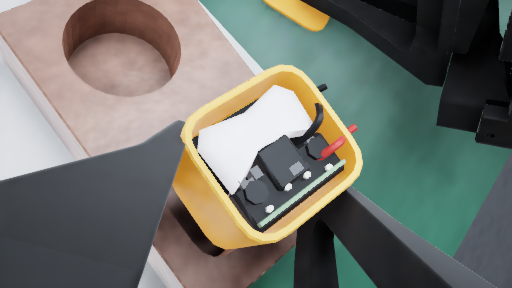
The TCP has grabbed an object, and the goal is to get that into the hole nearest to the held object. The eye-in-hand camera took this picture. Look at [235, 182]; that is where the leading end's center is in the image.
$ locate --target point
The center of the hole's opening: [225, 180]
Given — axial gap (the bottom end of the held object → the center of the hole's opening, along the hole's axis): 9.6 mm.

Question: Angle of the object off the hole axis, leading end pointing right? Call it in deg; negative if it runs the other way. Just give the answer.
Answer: 1.3
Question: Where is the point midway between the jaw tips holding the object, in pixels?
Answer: [247, 164]
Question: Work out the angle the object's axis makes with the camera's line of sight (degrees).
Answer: 19.9
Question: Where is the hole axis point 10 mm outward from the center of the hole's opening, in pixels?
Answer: [235, 171]
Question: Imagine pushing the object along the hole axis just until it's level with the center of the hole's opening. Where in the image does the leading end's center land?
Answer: [226, 190]
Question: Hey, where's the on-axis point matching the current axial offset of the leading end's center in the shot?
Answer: [235, 171]
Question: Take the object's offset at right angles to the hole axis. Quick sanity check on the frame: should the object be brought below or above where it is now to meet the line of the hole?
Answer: Above
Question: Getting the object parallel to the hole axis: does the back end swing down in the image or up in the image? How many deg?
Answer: 2.1° up
